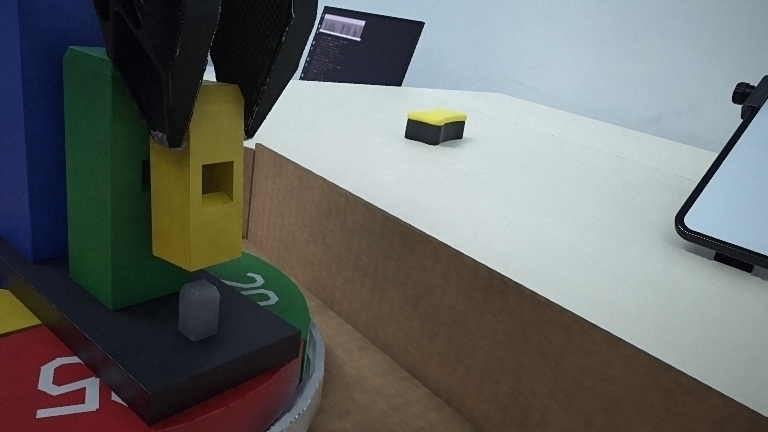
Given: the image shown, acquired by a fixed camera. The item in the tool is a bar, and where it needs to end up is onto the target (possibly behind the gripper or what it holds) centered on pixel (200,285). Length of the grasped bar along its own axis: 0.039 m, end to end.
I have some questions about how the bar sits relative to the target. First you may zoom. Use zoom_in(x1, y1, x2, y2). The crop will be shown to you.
zoom_in(90, 100, 300, 310)
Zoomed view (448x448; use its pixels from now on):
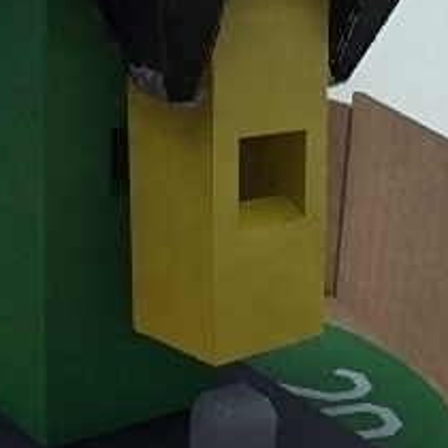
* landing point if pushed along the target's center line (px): (227, 381)
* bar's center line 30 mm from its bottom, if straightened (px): (242, 55)
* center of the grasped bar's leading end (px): (229, 333)
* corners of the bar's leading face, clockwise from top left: (132, 330), (243, 302), (325, 335), (214, 368)
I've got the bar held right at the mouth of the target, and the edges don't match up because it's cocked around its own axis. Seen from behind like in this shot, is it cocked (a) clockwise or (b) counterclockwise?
b
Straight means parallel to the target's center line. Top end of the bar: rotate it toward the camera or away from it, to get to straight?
Toward
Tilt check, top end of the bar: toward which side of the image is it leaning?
Left
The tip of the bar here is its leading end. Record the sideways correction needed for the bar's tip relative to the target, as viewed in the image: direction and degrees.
Left, 3°
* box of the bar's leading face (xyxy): [132, 302, 325, 368]
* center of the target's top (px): (235, 394)
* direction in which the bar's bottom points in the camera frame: [-0.08, 0.96, 0.28]
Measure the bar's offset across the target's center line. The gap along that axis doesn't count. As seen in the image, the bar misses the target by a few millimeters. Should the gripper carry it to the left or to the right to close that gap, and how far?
To the right, 1 mm
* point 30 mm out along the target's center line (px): (248, 120)
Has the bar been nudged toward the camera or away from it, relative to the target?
Away from it
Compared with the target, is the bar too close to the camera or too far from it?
Too far
